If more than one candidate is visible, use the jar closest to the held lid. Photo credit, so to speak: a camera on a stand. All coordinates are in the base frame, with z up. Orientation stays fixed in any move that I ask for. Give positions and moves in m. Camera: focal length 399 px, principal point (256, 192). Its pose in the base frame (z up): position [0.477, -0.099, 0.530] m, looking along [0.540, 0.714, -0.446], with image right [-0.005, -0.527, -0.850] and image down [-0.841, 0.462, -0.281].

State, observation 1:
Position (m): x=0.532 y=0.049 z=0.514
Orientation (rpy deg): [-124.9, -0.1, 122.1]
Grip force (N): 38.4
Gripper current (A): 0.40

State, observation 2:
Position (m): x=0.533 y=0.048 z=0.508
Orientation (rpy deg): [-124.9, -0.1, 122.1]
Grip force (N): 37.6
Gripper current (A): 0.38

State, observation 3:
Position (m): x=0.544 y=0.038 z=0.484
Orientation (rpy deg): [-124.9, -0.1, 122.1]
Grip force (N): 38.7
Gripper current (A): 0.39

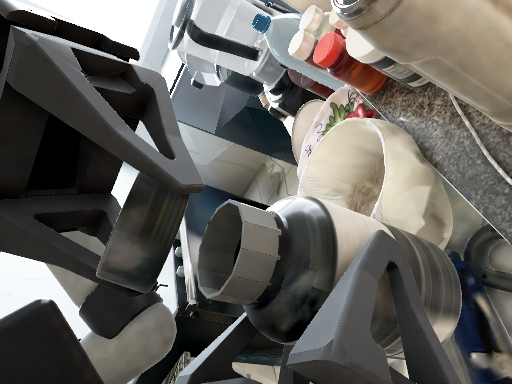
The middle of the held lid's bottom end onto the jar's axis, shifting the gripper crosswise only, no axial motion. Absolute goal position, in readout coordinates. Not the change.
x=0.542 y=0.033 z=0.484
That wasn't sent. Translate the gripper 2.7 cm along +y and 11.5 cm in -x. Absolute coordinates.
x=0.429 y=0.065 z=0.484
